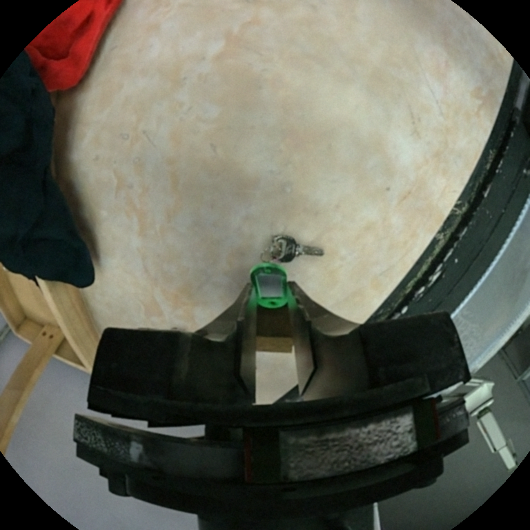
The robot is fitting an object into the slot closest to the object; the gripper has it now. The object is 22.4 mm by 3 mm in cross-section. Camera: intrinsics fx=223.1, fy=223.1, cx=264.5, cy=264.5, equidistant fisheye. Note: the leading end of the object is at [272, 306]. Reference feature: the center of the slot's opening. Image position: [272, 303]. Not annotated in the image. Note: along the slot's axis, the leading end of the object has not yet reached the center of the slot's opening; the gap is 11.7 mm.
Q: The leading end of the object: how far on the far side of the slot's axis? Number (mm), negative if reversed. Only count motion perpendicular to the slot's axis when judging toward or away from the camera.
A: -8.7
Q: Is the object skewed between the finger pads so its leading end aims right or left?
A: Right
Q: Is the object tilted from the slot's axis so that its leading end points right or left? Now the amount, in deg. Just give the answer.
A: Right, 2°
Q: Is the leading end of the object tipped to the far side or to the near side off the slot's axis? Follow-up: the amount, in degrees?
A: Far side, 1°
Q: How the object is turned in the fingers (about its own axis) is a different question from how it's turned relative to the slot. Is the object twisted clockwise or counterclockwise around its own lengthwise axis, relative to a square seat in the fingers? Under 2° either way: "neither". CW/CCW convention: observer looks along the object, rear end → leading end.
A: Clockwise
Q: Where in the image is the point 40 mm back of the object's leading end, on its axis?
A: [268, 274]
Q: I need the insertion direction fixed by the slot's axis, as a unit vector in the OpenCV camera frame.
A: [0.07, 0.64, 0.77]
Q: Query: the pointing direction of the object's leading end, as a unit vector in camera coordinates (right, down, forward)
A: [0.10, 0.63, 0.77]
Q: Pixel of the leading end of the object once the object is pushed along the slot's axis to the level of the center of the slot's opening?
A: [273, 313]
